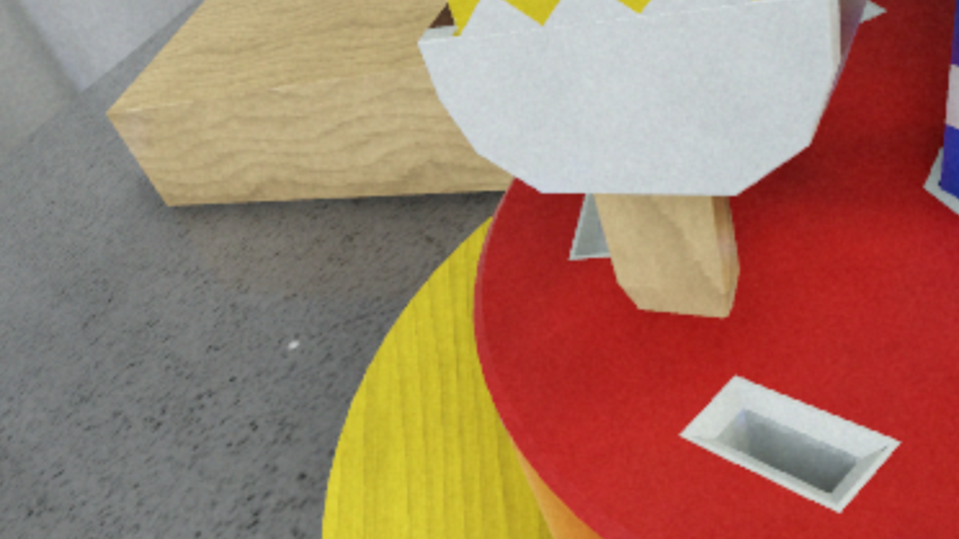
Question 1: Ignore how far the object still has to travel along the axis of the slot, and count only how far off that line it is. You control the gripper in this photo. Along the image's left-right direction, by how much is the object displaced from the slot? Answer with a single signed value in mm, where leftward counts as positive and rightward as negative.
+6.0 mm
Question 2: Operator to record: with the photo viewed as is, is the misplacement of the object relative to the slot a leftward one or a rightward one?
Leftward
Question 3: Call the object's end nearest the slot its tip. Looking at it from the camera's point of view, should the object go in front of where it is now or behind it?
front
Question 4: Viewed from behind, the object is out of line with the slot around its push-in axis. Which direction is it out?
Counterclockwise
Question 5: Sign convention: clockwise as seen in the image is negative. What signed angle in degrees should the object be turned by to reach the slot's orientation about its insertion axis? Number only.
-17
